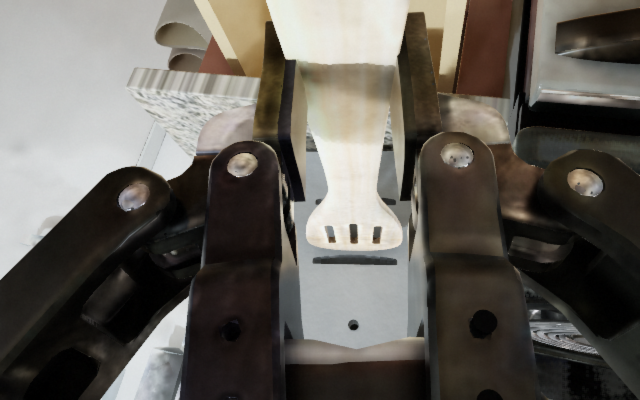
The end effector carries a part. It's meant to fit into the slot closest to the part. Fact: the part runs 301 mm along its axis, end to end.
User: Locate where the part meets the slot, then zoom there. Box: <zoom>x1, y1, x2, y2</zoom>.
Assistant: <zoom>230, 60, 540, 370</zoom>
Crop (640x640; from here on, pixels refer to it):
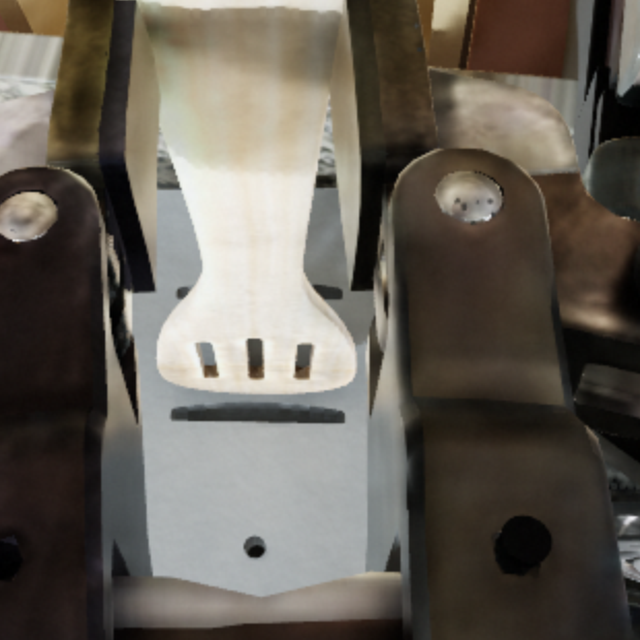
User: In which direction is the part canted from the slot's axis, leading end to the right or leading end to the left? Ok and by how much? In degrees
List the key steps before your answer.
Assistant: Leading end at (256, 388)
50 mm back along its center line: (255, 355)
If it were straight, that would be at (251, 340)
The difference has a component of 3.9 px to the right
At about 3.57 px/mm, that's 3.9 / 3.57 = 1.1 mm
Its rear end leans asin(1.1 / 50) = 1° that way, so its leading end points to the left
Answer: Left, 1°
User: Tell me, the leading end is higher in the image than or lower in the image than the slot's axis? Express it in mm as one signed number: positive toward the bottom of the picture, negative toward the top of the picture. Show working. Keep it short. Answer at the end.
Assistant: Leading end at (256, 388), slot at (256, 411)
Gap along the axis ≈ 1.4 mm
Pushed straight in, it lands at (257, 389)
Its miss has a component of 22.2 px toward the top of the picture
Scale that way ≈ 2.95 px/mm
Offset = 22.2 / 2.95 = 7.5 mm
Answer: -7.5
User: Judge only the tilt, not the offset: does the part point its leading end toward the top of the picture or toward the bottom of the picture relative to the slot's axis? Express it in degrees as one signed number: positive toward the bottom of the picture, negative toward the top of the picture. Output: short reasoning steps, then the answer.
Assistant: Leading end at (256, 388)
50 mm back along its center line: (255, 355)
If it were straight, that would be at (251, 340)
The difference has a component of 14.7 px toward the bottom of the picture
At about 3.4 px/mm, that's 14.7 / 3.4 = 4.3 mm
Its rear end leans asin(4.3 / 50) = 5° that way, so its leading end points toward the top of the picture
Answer: -5
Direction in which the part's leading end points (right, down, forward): [0.08, 0.29, 0.95]
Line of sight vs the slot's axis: 14°
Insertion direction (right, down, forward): [0.10, 0.37, 0.92]
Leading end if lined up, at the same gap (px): (256, 410)
